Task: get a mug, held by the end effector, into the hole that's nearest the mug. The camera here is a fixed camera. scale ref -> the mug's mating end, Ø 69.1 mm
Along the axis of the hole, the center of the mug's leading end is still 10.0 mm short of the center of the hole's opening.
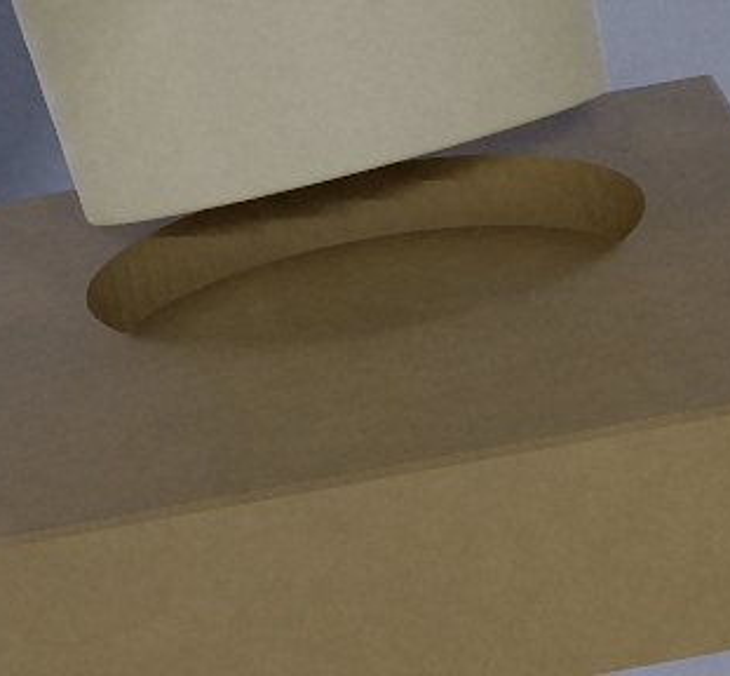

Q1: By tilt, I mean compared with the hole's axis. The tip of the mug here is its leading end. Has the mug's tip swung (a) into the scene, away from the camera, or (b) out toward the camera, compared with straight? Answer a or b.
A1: b
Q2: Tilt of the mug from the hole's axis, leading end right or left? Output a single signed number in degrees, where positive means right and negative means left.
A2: +4
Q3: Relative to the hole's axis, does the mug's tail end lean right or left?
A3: Left
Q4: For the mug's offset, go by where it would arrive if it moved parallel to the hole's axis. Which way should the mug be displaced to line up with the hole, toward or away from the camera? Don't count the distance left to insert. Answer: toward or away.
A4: toward
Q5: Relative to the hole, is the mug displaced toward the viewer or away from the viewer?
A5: Away from the viewer
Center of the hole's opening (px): (365, 243)
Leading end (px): (349, 154)
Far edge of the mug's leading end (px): (350, 136)
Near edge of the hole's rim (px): (381, 332)
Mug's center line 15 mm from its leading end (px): (319, 38)
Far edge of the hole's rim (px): (351, 169)
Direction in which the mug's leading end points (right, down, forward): [0.25, 0.96, 0.13]
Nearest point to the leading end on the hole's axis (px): (351, 168)
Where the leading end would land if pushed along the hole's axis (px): (363, 229)
